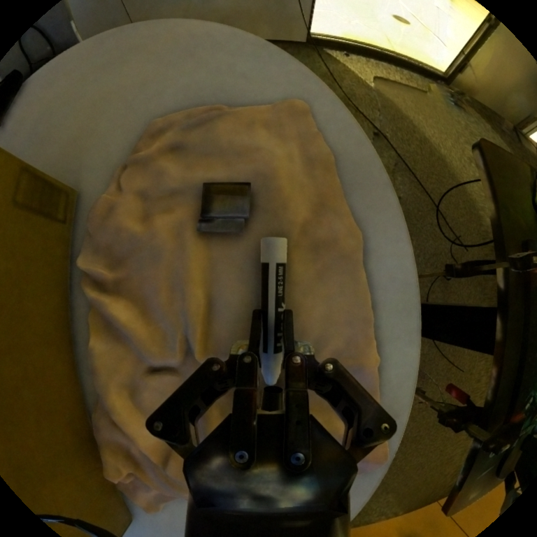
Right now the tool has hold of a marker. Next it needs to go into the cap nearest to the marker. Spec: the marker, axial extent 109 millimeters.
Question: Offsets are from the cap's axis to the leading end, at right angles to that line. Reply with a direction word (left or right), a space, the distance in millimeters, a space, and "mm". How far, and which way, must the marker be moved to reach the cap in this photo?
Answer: right 2.3 mm
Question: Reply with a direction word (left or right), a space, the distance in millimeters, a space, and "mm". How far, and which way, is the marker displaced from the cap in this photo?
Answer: left 2.3 mm
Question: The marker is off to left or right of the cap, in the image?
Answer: Left
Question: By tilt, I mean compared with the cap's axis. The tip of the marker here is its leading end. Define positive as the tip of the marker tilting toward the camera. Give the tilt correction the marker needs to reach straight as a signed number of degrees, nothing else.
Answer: 9
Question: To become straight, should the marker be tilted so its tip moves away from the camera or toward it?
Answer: It should be tilted so its tip moves toward the camera.
